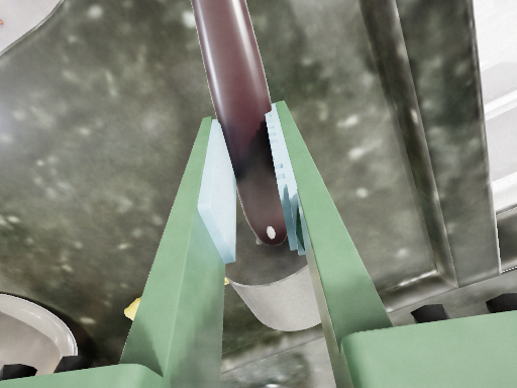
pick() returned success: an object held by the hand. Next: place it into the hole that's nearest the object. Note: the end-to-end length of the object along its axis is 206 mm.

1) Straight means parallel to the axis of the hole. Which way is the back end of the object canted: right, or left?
It's canted right.

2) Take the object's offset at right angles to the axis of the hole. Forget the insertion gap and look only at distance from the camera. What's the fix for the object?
Move it away from the camera.

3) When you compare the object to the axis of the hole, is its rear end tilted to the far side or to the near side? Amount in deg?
6 deg to the near side

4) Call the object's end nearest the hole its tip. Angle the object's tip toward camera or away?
toward

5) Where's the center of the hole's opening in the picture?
(273, 234)

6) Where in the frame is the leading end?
(274, 243)

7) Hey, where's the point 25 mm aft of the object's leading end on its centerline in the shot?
(264, 197)

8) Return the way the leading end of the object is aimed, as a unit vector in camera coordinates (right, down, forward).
[0.21, 0.84, 0.50]

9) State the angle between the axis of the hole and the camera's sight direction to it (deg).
55

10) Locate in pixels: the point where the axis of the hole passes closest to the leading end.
(271, 231)

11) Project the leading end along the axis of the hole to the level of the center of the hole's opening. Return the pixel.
(276, 245)

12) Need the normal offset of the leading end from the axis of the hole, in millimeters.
9
